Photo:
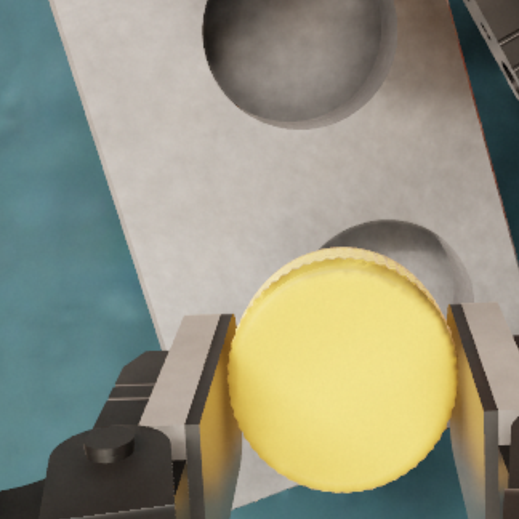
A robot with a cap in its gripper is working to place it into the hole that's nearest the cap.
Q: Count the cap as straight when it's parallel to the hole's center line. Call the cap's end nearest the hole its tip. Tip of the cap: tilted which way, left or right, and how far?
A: 11° to the right
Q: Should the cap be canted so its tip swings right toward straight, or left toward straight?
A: Left
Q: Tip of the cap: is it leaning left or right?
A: Right.
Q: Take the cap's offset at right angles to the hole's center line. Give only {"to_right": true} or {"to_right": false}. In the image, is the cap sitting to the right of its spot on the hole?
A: {"to_right": false}
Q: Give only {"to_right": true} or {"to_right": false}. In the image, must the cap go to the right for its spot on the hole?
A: {"to_right": true}
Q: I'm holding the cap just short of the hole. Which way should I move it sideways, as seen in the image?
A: Right.
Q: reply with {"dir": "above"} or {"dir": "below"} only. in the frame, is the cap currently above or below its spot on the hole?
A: {"dir": "above"}
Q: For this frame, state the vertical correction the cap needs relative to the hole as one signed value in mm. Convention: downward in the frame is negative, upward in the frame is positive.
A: -4 mm
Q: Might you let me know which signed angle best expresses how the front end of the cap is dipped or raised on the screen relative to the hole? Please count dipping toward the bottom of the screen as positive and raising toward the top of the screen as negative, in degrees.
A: +10°
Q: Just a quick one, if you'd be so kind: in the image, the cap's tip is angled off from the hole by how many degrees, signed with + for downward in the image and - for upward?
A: +10°
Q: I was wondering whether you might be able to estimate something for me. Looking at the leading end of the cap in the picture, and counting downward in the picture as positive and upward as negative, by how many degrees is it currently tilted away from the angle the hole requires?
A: +10°
